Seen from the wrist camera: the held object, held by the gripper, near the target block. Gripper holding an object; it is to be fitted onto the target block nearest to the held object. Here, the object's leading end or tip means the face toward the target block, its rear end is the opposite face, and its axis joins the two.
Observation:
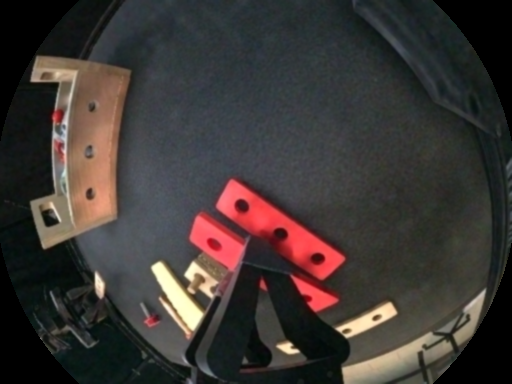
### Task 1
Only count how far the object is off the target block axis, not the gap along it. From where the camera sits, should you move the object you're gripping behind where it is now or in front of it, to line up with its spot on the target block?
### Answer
In front
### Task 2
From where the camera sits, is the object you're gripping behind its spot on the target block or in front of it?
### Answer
Behind
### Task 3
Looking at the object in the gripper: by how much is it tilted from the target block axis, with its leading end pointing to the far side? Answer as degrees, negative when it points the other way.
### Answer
-13
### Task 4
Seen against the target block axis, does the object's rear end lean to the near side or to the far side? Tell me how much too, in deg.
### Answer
Far side, 13 degrees
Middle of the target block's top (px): (280, 234)
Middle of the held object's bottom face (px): (265, 268)
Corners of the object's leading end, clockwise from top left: (202, 207), (340, 293), (312, 307), (193, 235)
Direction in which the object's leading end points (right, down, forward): [0.34, -0.43, 0.83]
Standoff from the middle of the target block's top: 27.0 mm
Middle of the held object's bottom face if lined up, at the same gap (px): (272, 253)
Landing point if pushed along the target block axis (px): (273, 248)
